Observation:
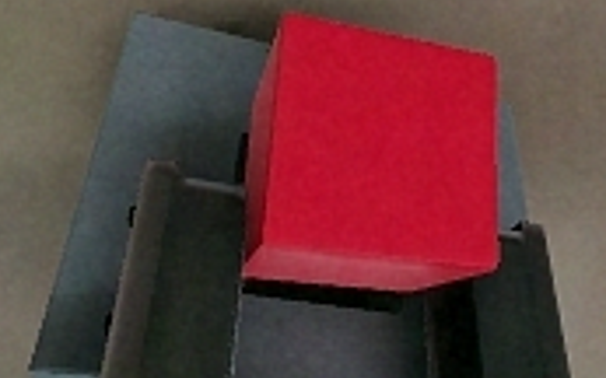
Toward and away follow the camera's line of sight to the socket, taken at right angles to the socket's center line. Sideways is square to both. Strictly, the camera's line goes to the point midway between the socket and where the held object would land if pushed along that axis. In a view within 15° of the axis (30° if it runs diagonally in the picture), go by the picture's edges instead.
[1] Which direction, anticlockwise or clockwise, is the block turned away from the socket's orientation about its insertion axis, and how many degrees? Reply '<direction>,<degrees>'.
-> anticlockwise,2.4

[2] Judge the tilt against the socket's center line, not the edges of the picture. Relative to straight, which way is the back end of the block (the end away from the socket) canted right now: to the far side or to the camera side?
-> Camera side

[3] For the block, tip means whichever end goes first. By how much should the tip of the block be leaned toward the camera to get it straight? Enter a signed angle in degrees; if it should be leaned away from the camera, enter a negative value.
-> 14.7°
